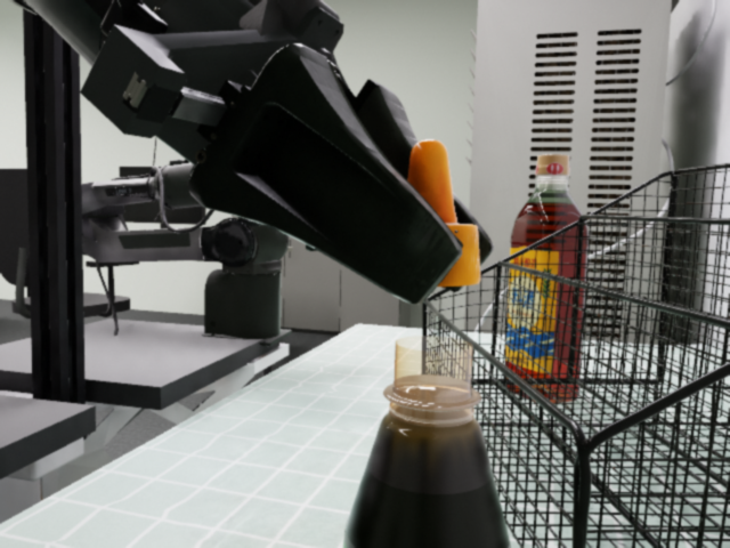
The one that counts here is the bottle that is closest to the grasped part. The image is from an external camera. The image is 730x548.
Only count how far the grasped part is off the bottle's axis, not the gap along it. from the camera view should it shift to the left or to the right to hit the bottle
to the right
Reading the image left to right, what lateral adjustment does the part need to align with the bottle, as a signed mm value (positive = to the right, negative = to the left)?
+2.0 mm
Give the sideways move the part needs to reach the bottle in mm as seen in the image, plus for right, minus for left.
+2.0 mm
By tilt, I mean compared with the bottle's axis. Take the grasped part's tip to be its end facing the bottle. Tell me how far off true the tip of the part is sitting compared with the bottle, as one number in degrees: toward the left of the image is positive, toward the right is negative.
-2°
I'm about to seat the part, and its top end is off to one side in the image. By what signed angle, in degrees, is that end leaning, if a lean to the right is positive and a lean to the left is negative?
-2°
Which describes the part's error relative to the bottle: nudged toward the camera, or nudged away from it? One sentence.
It's nudged toward the camera.
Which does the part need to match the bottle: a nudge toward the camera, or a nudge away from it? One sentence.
It needs a nudge away from the camera.
